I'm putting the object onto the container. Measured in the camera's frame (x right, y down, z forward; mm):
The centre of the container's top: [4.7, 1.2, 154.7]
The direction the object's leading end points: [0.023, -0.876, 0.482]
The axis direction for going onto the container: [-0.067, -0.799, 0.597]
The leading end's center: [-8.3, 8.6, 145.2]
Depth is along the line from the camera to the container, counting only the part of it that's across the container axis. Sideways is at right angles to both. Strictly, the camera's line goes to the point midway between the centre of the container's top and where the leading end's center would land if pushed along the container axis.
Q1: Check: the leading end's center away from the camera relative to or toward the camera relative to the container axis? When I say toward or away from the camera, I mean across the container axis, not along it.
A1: Toward
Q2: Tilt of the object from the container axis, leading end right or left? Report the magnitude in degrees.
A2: Right, 5°
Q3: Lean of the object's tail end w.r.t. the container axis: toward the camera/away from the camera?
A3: Away
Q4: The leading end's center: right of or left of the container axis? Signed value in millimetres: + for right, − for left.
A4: -13.6
